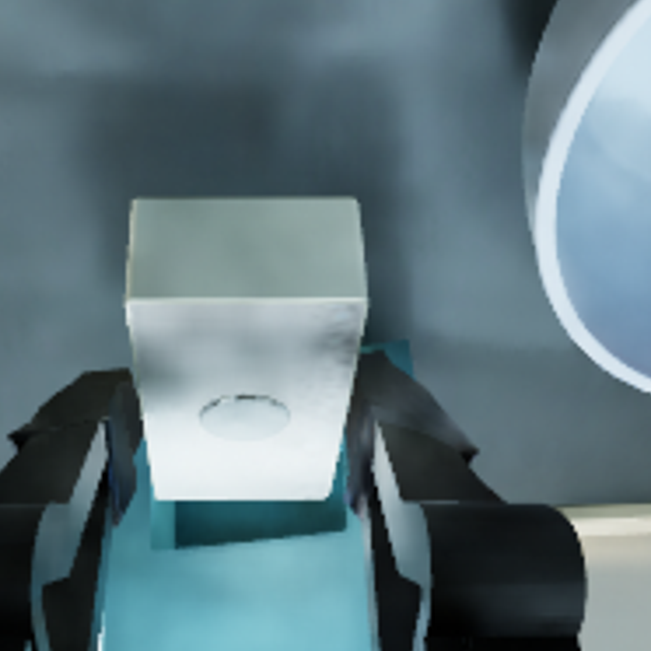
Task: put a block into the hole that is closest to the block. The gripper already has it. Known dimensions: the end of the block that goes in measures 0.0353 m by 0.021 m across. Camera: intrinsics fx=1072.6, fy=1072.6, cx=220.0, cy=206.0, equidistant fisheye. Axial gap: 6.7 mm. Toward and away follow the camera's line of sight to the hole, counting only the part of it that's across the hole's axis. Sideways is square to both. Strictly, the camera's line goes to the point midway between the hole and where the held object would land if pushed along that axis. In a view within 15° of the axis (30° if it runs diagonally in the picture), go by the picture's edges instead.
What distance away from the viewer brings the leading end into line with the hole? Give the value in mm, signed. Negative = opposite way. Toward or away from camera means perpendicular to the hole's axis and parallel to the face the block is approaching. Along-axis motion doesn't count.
-3
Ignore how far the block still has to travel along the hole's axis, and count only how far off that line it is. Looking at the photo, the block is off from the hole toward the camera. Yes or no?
No
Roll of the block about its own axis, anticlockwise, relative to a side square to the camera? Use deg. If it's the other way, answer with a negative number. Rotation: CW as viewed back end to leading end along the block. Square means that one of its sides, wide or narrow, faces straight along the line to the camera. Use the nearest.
2
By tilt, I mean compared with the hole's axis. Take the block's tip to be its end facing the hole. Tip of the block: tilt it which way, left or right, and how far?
11° to the right
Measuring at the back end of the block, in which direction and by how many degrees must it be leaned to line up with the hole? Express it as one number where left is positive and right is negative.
+11°
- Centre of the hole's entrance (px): [245, 484]
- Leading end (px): [241, 455]
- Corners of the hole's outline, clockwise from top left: [152, 439], [337, 417], [347, 530], [150, 551]
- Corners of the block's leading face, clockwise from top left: [158, 411], [323, 411], [328, 500], [155, 501]
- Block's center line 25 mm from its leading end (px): [243, 394]
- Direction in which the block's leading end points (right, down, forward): [0.00, 0.65, 0.76]
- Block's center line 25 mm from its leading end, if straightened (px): [215, 395]
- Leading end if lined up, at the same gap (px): [239, 470]
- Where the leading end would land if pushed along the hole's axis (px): [247, 469]
